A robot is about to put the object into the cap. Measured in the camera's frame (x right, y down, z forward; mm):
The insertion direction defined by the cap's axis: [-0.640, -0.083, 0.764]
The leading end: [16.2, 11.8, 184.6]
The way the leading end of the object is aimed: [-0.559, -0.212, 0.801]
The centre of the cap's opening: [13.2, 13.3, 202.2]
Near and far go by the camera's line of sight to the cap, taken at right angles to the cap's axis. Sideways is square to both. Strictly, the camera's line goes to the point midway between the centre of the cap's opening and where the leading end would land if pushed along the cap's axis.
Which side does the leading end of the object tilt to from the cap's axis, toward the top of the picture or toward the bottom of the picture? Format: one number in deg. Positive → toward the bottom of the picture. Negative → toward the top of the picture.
-8.2
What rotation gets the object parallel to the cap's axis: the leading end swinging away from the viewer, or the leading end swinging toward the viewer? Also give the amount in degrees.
toward, 3.6°
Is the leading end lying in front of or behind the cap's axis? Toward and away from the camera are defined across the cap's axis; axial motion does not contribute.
in front
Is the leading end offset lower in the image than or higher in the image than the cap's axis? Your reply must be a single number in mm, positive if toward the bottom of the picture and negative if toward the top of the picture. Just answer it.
-1
